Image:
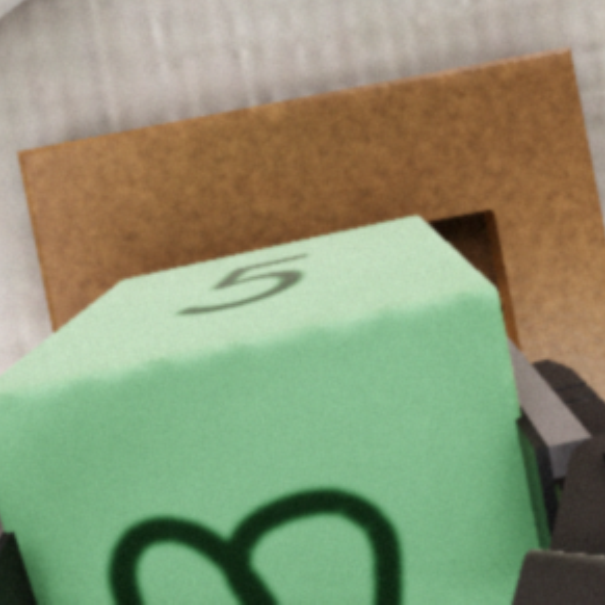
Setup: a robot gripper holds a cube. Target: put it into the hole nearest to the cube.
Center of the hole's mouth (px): [379, 377]
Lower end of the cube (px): [303, 387]
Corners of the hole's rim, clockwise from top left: [209, 264], [493, 208], [547, 489], [264, 546]
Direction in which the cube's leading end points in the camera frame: [-0.03, -0.16, 0.99]
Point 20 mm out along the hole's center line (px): [386, 398]
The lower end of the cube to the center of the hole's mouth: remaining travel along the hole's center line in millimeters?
Hard to tell from nearly end-on: probably 0 to 15 mm. A look from the side would help.
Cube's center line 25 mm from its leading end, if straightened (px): [298, 419]
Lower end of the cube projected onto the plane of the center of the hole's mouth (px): [305, 375]
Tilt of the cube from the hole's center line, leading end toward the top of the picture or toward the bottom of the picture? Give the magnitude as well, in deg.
9° up
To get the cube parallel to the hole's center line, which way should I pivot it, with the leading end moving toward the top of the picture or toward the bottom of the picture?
Down
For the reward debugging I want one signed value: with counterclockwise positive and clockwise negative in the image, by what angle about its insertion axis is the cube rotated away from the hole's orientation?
2°
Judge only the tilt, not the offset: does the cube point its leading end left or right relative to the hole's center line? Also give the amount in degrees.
1° left
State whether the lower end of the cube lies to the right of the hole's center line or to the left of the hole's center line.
Left
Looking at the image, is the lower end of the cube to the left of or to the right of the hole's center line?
Left
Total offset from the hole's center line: 17.9 mm
